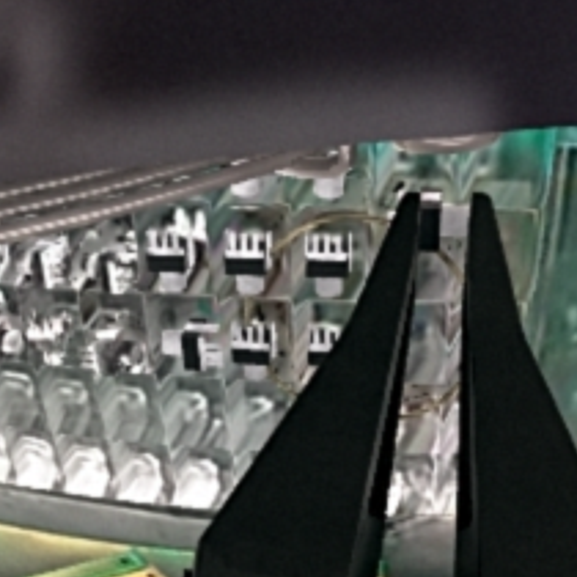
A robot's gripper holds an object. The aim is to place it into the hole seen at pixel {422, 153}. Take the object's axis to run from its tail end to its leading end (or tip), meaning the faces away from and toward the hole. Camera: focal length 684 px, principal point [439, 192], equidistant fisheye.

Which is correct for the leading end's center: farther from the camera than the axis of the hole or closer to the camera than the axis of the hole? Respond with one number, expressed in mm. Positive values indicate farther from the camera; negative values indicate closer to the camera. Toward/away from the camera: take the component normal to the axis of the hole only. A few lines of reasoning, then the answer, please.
Leading end at [430, 209], hole at [422, 153]
Gap along the axis ≈ 12.2 mm
Pushed straight in, it lands at [427, 190]
Its miss has a component of 36.9 px farther from the camera
Scale that way ≈ 4.29 px/mm
Offset = 36.9 / 4.29 = 8.6 mm
Answer: +8.6
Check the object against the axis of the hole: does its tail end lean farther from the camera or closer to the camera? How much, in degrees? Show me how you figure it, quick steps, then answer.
Leading end at [430, 209]
10 mm back along its center line: [428, 231]
If it were straight, that would be at [433, 227]
The difference has a component of 3.5 px farther from the camera
At about 4.77 px/mm, that's 3.5 / 4.77 = 0.7 mm
Its tail end leans asin(0.7 / 10) = 4° that way, so its leading end points closer to the camera
Answer: farther, 4°
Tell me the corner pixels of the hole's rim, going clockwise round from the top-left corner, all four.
[384, 99], [468, 104], [459, 205], [378, 201]
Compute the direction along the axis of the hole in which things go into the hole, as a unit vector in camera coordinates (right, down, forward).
[-0.06, -0.32, 0.94]
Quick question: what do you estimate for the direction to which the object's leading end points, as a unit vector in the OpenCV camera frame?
[0.03, -0.41, 0.91]
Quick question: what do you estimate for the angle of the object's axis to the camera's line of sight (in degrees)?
25°
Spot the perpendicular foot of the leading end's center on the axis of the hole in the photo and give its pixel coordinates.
[425, 169]
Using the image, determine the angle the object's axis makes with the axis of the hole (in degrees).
8°
